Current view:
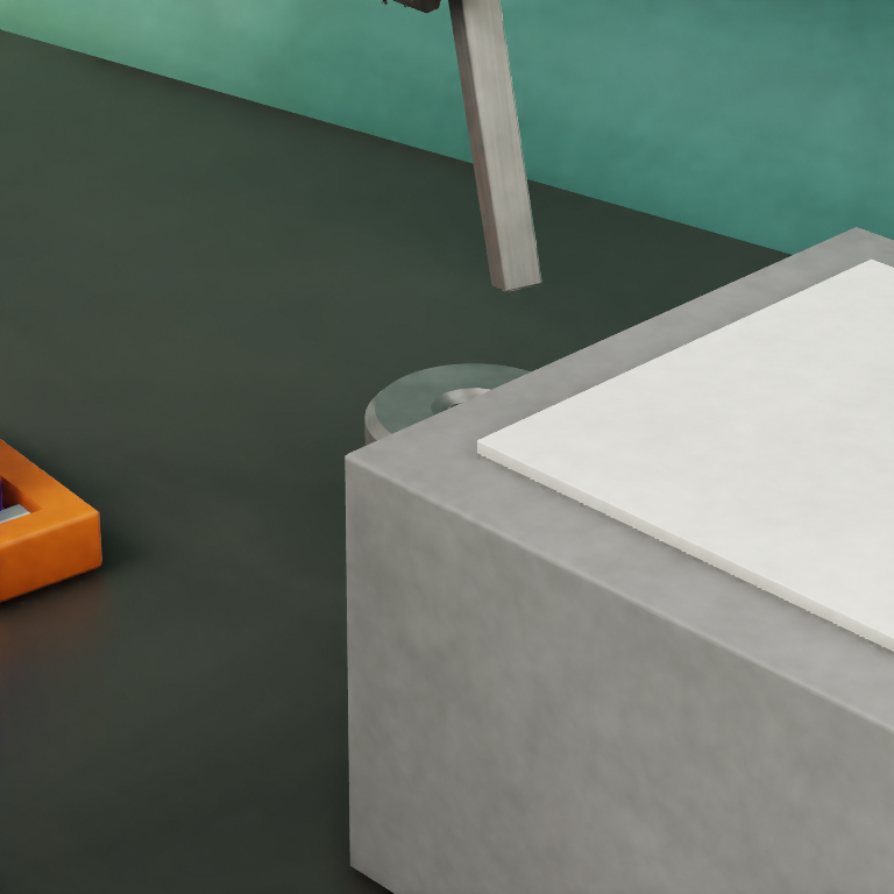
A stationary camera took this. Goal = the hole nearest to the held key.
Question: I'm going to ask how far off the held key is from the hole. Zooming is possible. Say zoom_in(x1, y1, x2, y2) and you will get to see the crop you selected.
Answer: zoom_in(290, 100, 710, 520)
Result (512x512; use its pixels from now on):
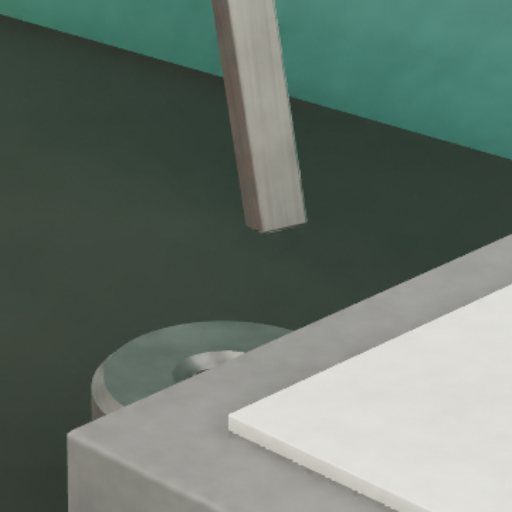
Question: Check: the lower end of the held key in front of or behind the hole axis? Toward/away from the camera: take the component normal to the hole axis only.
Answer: Behind
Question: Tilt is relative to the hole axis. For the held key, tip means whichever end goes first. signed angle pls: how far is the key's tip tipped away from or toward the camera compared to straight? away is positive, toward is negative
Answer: -13°
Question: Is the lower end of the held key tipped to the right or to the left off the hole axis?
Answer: Right
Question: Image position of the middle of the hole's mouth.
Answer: [225, 375]
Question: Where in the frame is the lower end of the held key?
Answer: [277, 226]
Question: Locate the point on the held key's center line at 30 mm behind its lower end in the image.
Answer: [249, 42]
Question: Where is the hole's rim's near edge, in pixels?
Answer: [225, 398]
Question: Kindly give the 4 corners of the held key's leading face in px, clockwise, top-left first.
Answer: [245, 228], [291, 218], [309, 224], [262, 235]
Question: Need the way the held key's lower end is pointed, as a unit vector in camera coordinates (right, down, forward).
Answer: [0.15, 0.96, 0.25]
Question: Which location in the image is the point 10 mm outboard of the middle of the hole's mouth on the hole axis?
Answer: [226, 320]
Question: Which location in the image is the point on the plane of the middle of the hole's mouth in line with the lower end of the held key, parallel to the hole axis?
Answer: [274, 371]
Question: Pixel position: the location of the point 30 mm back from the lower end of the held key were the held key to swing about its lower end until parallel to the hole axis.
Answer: [280, 51]
